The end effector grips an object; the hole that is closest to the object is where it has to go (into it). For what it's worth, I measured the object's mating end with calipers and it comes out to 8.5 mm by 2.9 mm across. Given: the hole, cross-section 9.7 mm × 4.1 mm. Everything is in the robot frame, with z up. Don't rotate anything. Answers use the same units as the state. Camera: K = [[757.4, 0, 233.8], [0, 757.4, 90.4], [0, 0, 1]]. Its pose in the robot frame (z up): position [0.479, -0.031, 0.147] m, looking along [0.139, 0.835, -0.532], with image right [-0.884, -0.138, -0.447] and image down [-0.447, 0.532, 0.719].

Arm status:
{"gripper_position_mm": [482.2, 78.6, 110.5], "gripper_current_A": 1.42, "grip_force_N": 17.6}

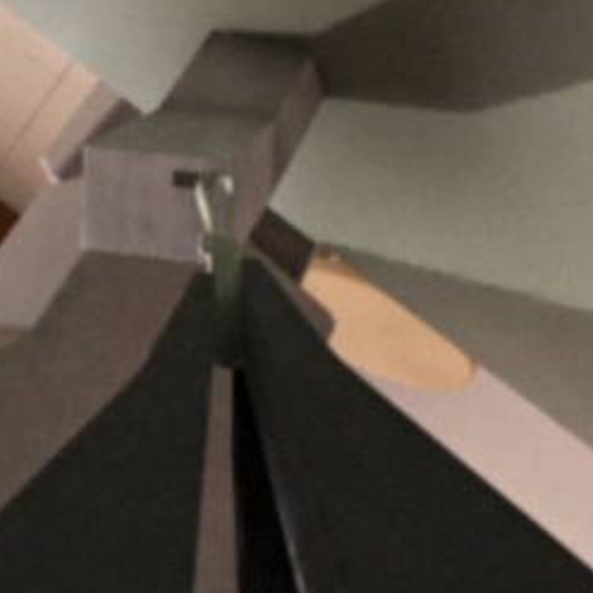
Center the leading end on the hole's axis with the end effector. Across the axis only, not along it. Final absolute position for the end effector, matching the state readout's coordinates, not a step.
[487.0, 81.9, 113.8]
